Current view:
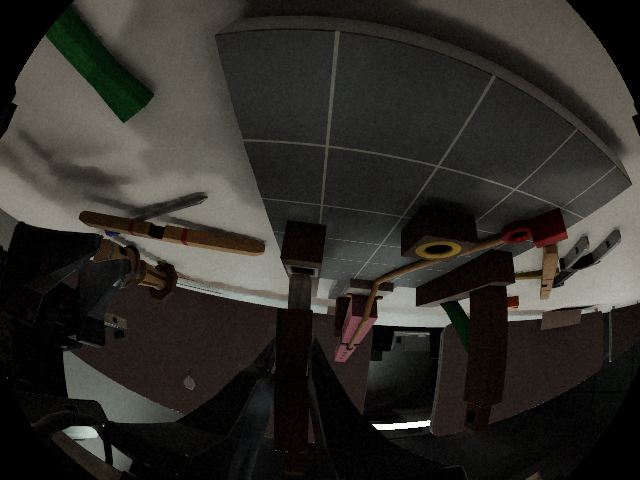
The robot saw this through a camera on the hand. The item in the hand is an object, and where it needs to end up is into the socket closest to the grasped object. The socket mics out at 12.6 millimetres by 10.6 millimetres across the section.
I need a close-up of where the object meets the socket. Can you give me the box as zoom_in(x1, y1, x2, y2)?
zoom_in(220, 210, 360, 350)
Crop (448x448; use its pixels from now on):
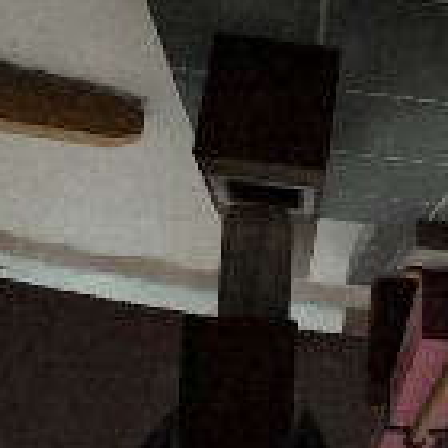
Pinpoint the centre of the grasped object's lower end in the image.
(260, 210)
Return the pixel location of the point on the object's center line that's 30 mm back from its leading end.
(250, 415)
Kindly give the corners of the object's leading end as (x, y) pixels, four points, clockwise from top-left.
(228, 202), (289, 205), (289, 217), (234, 214)
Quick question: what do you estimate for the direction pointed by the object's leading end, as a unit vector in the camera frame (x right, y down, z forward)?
[0.04, -0.95, 0.32]
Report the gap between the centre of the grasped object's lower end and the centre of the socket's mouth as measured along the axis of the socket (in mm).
3.3 mm
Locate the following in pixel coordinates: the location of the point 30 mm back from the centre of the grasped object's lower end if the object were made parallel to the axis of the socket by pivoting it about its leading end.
(231, 414)
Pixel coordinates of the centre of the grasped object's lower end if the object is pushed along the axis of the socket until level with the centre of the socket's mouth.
(263, 188)
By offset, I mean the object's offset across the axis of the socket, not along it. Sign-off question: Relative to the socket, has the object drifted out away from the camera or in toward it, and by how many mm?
In toward the camera, 4.7 mm
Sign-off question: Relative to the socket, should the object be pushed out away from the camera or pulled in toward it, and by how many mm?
Out away from the camera, 4.7 mm
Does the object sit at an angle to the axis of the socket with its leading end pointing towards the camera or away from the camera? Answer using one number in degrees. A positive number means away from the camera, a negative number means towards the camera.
-3
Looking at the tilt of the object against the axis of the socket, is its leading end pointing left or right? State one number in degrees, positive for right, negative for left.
-5
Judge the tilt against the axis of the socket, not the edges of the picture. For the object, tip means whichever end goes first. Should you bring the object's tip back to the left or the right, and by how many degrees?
The right, 5°
